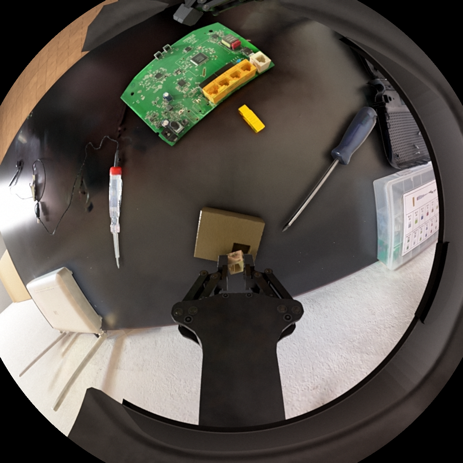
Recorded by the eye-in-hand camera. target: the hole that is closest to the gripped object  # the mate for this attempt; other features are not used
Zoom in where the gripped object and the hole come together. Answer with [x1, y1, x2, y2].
[190, 210, 290, 310]
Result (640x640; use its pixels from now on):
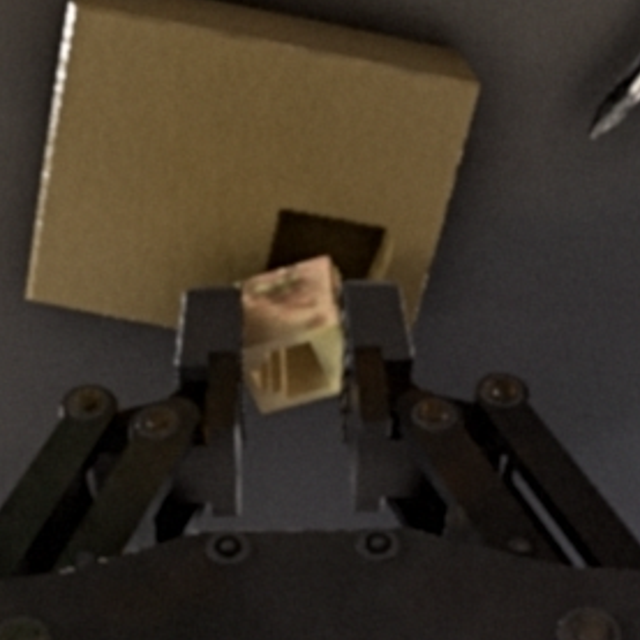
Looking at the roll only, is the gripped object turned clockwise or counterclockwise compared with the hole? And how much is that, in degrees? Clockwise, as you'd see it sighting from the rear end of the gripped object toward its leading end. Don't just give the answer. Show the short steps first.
Across its leading end, its midline runs from (246, 314) to (344, 286)
Matched to the hole, that would run from (244, 293) to (345, 308)
So it's rolled about 32° counterclockwise
Final answer: 32 degrees counterclockwise
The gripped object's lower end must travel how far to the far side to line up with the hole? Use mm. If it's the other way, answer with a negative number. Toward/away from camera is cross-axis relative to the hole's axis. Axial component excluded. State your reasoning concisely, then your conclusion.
Leading end at (295, 301), hole at (328, 261)
Gap along the axis ≈ 4.1 mm
Pushed straight in, it lands at (294, 289)
Its miss has a component of 24.2 px to the far side
Scale that way ≈ 5.68 px/mm
Offset = 24.2 / 5.68 = 4.3 mm
Final answer: -4.3
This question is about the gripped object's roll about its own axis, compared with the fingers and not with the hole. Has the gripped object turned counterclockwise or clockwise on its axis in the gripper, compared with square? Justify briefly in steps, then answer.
Across its leading end, its midline runs from (246, 314) to (344, 286)
Square in the fingers, that would run from (243, 302) to (347, 299)
So it's rolled about 19° counterclockwise
Final answer: counterclockwise
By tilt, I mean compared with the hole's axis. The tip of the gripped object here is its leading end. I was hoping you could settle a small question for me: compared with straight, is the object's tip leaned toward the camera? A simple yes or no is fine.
Yes
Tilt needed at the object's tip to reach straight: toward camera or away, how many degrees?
Away, 13°
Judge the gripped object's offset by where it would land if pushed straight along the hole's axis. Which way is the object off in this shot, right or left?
It's off to the left.
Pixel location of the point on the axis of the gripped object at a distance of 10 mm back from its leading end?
(297, 343)
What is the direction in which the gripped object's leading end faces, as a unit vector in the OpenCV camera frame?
[-0.02, -0.52, 0.85]
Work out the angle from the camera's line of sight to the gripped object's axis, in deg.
40
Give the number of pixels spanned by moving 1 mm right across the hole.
6.3
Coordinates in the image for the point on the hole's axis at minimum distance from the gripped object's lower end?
(329, 273)
